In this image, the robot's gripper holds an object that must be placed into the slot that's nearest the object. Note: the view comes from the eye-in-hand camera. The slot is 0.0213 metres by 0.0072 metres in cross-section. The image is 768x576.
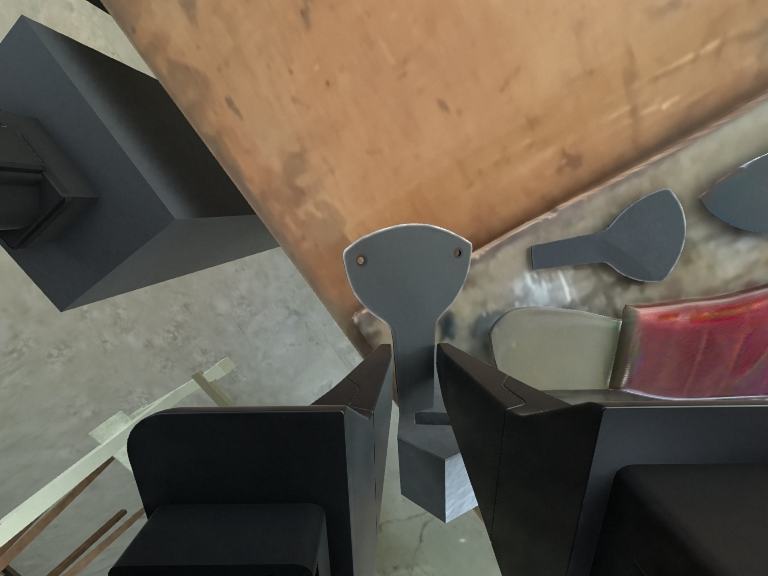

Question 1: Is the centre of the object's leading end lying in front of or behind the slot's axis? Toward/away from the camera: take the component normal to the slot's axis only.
in front
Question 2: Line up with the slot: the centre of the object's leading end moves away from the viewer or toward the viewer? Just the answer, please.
away
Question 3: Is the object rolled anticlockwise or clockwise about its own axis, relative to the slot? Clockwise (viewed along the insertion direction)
anticlockwise
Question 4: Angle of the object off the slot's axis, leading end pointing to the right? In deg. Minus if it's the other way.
0
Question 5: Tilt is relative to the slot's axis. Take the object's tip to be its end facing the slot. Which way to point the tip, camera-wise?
Away from the camera.
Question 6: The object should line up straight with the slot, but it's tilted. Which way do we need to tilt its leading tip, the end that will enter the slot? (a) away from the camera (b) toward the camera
a
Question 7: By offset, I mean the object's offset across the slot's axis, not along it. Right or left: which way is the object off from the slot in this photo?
It's off to the left.
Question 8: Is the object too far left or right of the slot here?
left
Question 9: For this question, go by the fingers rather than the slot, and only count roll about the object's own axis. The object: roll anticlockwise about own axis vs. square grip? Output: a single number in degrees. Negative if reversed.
16
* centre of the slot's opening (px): (440, 418)
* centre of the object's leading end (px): (416, 411)
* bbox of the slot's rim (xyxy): [414, 411, 469, 426]
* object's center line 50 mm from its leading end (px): (411, 289)
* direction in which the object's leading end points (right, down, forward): [0.06, 0.98, 0.20]
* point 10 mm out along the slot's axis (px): (440, 397)
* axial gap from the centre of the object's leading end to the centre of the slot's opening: 5 mm
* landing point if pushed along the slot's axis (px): (417, 422)
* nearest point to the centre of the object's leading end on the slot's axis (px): (440, 407)
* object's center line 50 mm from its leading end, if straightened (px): (411, 292)
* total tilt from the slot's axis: 5°
